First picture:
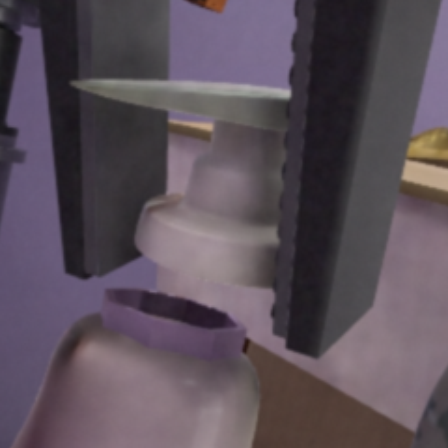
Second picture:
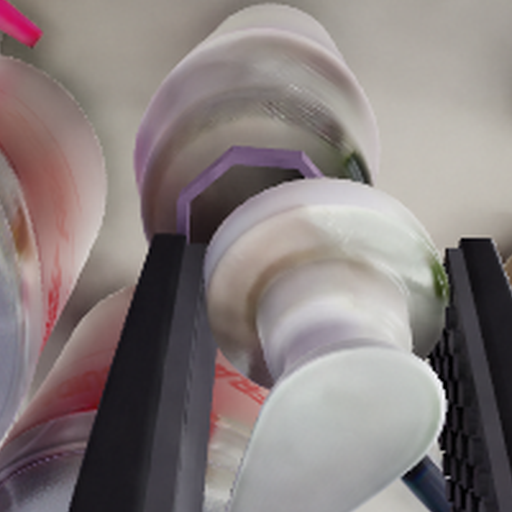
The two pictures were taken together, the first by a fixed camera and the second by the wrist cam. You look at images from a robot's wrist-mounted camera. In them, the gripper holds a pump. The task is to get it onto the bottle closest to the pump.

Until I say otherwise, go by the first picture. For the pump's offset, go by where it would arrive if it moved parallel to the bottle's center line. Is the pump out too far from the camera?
No
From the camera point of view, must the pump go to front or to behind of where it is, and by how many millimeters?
To behind, 5.0 mm
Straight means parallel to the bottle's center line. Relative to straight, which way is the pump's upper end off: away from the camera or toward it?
Its upper end is off toward the camera.
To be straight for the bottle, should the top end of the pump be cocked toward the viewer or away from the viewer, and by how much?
Away from the viewer, 10°
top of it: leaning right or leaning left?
left
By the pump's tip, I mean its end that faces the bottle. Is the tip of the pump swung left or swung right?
It's swung right.
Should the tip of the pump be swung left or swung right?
It should be swung left.
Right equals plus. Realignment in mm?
-6.4 mm
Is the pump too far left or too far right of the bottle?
right
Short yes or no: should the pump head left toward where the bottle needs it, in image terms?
Yes
